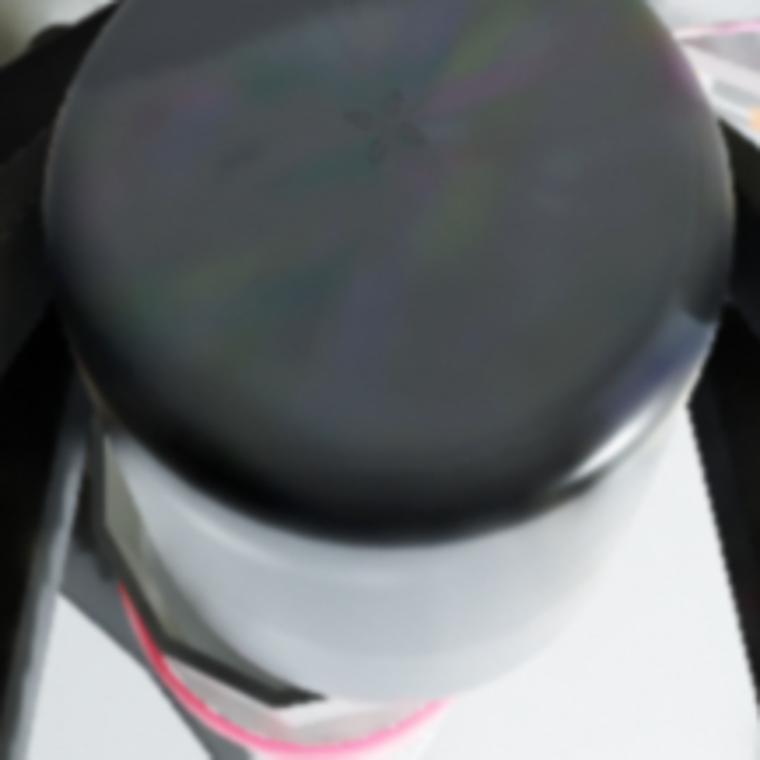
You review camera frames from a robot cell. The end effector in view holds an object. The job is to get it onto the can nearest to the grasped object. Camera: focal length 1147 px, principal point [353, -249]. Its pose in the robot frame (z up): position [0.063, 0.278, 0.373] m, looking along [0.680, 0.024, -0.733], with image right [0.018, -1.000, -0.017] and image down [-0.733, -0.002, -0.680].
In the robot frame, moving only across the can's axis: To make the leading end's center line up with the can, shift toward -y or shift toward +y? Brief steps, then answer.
Move to the right ≈ -8.2 mm, along [0.02, -1.00, 0.00]
Move toward the bottom of the picture ≈ 2.8 mm, along [-1.00, -0.02, 0.00]
y: -8.2 × -1.0 + 2.8 × -0.02 = 8.1 mm
Answer: +y
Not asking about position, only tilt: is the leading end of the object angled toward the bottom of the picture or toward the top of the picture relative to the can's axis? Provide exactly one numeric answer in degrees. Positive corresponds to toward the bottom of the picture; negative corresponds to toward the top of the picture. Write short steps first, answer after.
Leading end at [384, 377]
50 mm back along its center line: [386, 129]
If it were straight, that would be at [387, 187]
The difference has a component of 58.5 px toward the top of the picture
At about 13.0 px/mm, that's 58.5 / 13.0 = 4.5 mm
Its back end leans asin(4.5 / 50) = 5° that way, so its leading end points toward the bottom of the picture
Answer: 5
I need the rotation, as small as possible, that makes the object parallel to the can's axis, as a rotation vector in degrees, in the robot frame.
[0, -5, 0]
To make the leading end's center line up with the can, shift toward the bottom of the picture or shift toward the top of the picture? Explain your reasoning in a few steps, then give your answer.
Leading end at [384, 377], can at [309, 420]
Gap along the axis ≈ 5.4 mm
Pushed straight on, it lands at [384, 391]
Its miss has a component of 28.8 px toward the top of the picture
Scale that way ≈ 10.36 px/mm
Offset = 28.8 / 10.36 = 2.8 mm
Answer: Down
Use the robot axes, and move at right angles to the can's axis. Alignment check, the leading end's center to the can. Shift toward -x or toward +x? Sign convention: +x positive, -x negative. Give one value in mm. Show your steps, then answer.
Move to the right ≈ -8.2 mm, along [0.02, -1.00, 0.00]
Move toward the bottom of the picture ≈ 2.8 mm, along [-1.00, -0.02, 0.00]
x: -8.2 × 0.02 + 2.8 × -1.0 = -3.0 mm
Answer: -3.0
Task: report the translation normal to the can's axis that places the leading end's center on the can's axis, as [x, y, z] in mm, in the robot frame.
[-2.9, 8.1, 0.0]
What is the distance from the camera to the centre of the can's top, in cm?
14.3 cm
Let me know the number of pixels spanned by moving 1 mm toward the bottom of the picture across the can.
10.5
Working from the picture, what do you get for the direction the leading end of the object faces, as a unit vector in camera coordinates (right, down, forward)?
[0.02, 0.74, 0.67]
